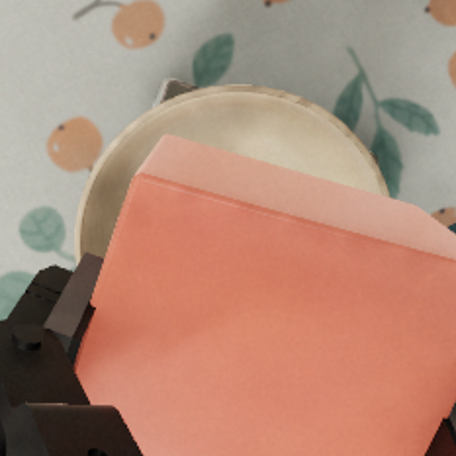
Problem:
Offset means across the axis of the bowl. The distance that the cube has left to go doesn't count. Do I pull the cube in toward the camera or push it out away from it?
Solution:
Push it out away from the camera, 6.0 mm.
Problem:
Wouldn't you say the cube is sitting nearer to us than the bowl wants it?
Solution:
Yes
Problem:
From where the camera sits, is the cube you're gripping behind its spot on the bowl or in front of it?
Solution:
In front
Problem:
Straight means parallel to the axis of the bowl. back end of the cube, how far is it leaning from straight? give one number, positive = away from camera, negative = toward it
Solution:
-2°
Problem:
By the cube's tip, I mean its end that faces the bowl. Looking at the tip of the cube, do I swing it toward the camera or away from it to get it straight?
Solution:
Toward
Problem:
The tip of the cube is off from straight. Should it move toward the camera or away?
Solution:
toward
